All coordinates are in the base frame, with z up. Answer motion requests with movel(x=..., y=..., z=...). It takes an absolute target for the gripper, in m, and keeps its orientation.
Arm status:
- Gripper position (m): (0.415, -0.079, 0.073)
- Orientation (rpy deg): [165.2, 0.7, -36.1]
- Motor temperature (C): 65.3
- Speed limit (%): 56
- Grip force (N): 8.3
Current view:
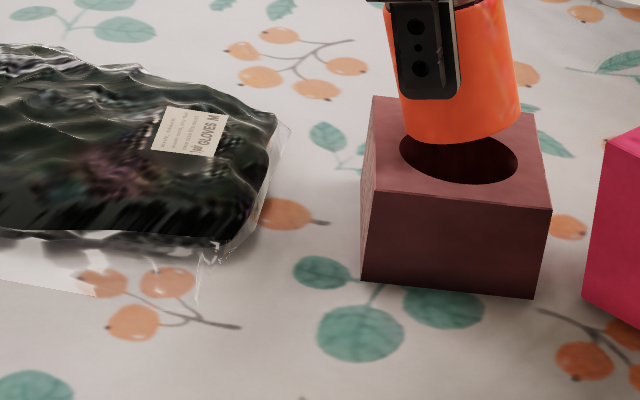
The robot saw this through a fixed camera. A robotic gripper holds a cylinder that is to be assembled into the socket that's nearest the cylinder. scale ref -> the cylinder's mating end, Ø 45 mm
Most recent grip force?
8.3 N
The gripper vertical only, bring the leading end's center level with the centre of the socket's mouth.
movel(x=0.415, y=-0.079, z=0.064)
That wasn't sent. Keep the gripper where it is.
movel(x=0.415, y=-0.079, z=0.073)
